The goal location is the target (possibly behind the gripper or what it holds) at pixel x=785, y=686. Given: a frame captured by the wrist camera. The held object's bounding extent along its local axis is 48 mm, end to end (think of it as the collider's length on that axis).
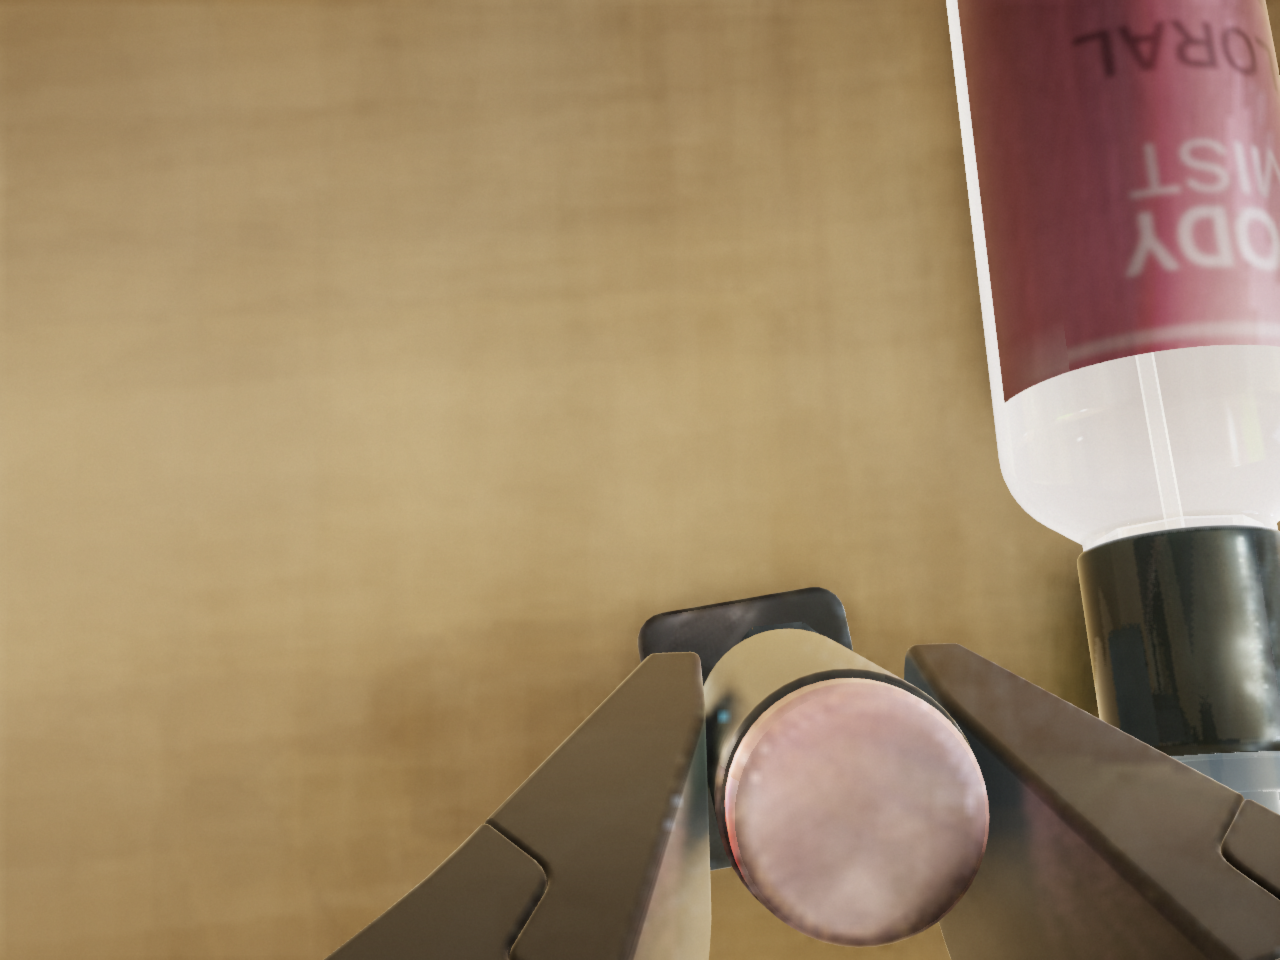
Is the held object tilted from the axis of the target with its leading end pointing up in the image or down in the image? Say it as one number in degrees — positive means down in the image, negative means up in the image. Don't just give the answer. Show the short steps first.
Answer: Leading end at (789, 721)
30 mm back along its center line: (826, 771)
If it were straight, that would be at (823, 681)
The difference has a component of 89.1 px down in the image
At about 14.33 px/mm, that's 89.1 / 14.33 = 6.2 mm
Its top leans asin(6.2 / 30) = 12° that way, so its leading end points up in the image
So: -12
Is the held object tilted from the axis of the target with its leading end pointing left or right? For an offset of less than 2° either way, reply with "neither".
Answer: neither
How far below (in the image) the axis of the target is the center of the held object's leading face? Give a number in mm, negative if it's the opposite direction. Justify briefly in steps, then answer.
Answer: Leading end at (789, 721), target at (785, 686)
Gap along the axis ≈ 2.4 mm
Pushed straight on, it lands at (786, 723)
Its miss has a component of 36.8 px down in the image
Scale that way ≈ 10.64 px/mm
Offset = 36.8 / 10.64 = 3.5 mm
So: 3.5
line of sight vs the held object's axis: 8°
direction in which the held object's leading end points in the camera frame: [0.02, 0.06, 1.00]
